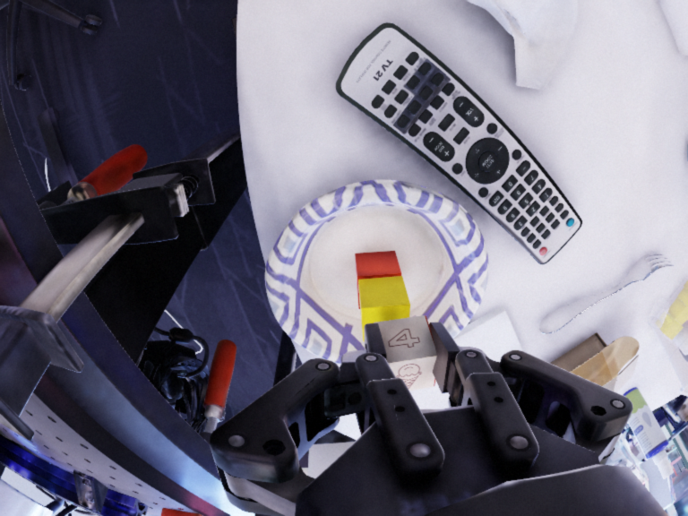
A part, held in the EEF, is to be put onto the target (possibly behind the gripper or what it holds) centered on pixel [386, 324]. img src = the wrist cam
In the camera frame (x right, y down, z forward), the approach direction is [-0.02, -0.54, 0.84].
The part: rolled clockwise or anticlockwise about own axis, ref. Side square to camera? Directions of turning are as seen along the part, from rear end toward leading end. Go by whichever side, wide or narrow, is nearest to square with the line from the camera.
Clockwise
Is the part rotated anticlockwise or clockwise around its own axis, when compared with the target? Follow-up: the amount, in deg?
2° anticlockwise
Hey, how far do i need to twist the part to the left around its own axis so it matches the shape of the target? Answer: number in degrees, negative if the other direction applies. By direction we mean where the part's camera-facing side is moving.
-2
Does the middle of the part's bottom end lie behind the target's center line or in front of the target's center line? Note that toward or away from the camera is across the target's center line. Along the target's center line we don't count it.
In front
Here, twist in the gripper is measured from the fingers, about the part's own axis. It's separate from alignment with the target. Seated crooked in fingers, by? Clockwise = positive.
-8°
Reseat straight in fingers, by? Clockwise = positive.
+8°
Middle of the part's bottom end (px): (399, 335)
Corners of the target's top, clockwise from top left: (360, 308), (410, 304), (408, 338), (363, 342)
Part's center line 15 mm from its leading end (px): (404, 356)
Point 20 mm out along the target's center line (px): (390, 349)
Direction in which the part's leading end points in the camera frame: [-0.04, -0.55, 0.84]
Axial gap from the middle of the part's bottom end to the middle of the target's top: 14.9 mm
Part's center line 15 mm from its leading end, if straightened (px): (403, 356)
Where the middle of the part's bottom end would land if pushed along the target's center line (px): (395, 318)
